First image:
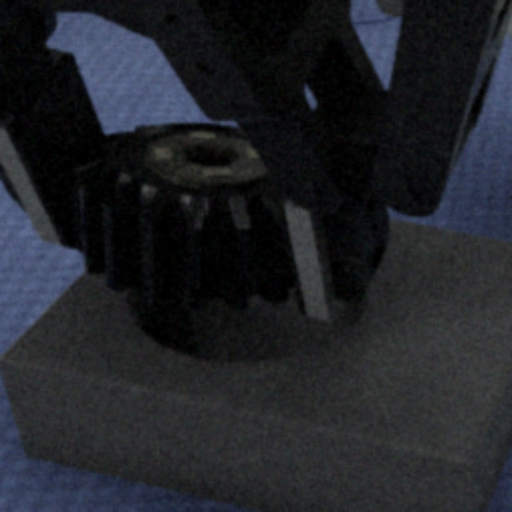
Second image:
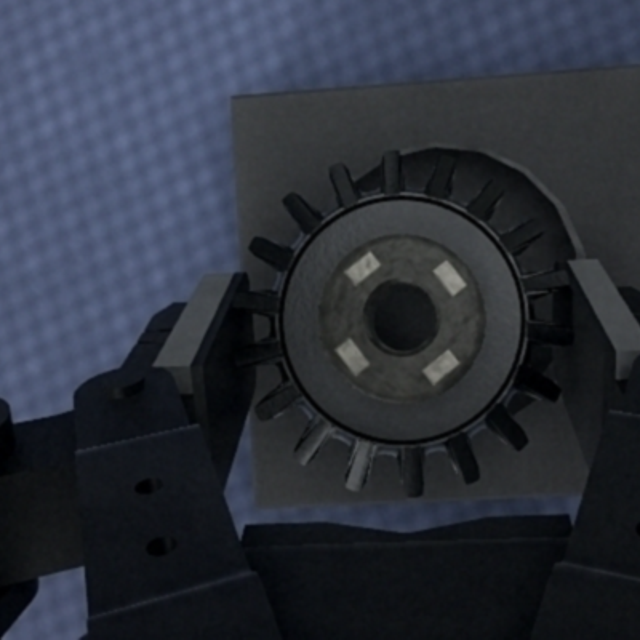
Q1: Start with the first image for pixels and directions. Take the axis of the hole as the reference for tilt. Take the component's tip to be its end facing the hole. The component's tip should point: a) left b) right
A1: b
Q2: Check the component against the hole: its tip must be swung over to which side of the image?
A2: Right
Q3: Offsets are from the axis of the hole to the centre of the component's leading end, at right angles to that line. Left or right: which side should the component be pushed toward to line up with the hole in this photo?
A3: right
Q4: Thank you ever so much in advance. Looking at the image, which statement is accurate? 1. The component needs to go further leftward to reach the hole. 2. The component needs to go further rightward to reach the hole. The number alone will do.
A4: 2
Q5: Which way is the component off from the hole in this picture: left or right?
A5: left
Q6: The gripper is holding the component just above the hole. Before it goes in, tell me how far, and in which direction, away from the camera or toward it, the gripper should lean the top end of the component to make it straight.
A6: 5.7 degrees, toward the camera
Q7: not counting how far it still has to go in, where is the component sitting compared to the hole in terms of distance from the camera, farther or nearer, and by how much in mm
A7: nearer, 0.8 mm
